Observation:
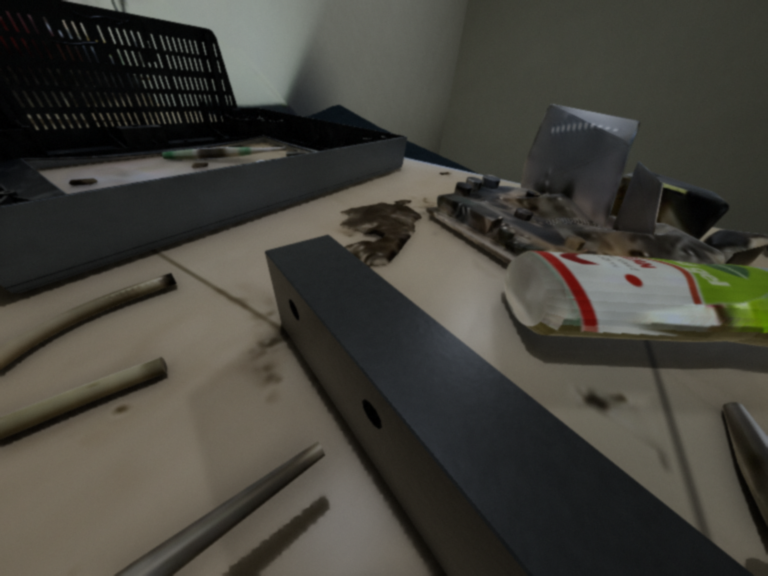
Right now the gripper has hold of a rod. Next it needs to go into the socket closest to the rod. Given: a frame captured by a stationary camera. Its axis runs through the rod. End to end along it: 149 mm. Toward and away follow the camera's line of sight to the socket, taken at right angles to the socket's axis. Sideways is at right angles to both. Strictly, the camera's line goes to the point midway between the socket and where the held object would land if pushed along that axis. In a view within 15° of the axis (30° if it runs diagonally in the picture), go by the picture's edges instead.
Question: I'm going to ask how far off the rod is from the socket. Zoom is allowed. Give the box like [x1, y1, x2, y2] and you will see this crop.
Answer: [210, 346, 440, 576]
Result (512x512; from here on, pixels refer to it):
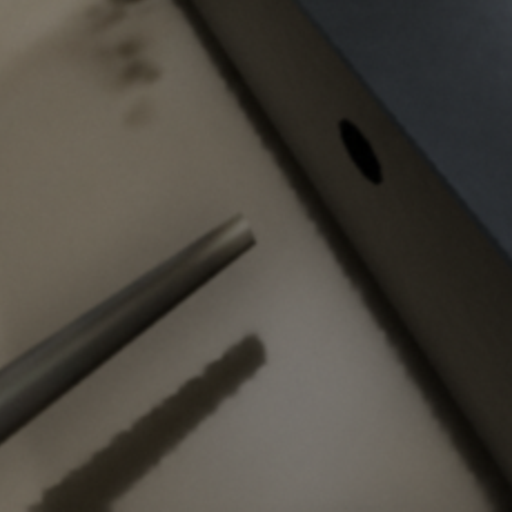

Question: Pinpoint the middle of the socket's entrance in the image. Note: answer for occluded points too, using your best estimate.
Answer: [359, 151]

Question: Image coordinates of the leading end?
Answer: [247, 227]

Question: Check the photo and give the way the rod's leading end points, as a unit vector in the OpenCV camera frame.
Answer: [0.78, -0.32, 0.53]

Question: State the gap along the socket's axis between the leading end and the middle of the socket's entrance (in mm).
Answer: 15.1 mm

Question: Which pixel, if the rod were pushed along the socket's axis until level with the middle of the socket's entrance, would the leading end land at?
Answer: [353, 150]

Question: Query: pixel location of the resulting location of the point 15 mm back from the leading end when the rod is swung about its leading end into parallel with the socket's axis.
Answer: [114, 325]

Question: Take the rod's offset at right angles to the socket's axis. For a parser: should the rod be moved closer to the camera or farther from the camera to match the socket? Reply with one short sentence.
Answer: It should be moved closer to the camera.

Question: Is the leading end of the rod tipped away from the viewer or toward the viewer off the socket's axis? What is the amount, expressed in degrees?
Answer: away, 1°
